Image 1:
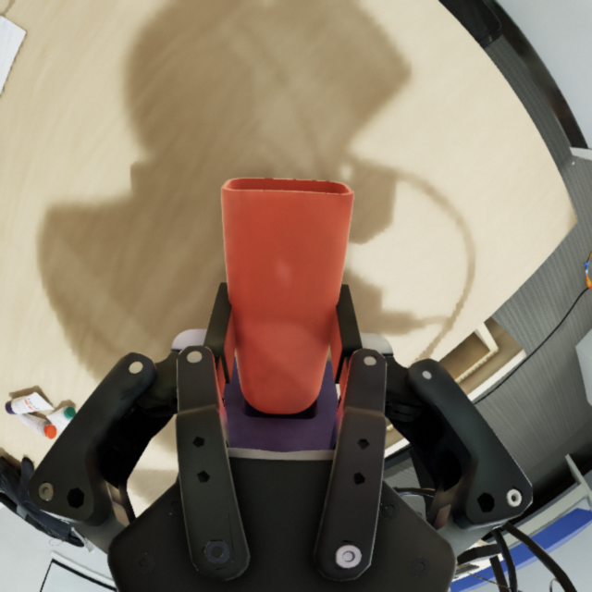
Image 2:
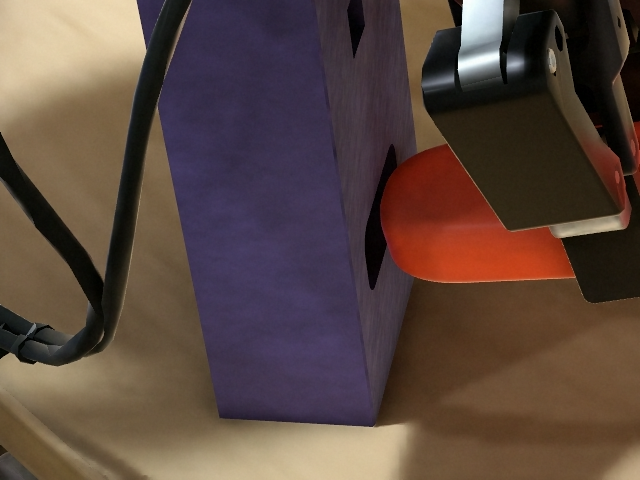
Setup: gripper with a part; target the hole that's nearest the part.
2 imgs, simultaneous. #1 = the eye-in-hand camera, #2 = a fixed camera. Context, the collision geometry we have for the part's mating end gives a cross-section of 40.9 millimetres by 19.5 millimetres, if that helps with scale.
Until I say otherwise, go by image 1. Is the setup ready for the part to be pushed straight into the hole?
Not yet. Swing the part's rear end 8° away from the camera, pivoting on its leading end. Twist it 2° clockwise, as seen from its rear end. Then slide it straight in.
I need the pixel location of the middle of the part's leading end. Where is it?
(280, 403)
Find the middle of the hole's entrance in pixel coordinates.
(279, 405)
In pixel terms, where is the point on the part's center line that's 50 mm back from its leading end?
(282, 335)
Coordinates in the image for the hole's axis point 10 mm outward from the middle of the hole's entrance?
(280, 392)
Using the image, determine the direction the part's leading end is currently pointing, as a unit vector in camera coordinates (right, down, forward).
[-0.05, 0.83, 0.55]
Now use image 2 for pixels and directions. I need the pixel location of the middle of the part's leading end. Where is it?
(388, 216)
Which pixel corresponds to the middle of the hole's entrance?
(382, 216)
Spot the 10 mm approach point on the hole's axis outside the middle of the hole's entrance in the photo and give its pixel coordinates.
(421, 217)
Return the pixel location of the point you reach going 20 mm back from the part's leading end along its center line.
(464, 210)
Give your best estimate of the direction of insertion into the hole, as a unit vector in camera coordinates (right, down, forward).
[-0.97, -0.04, 0.23]
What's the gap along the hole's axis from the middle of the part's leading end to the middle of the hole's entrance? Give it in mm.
1.6 mm
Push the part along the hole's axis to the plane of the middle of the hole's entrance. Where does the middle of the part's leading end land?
(382, 216)
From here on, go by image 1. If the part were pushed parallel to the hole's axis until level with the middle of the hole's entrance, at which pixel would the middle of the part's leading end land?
(280, 405)
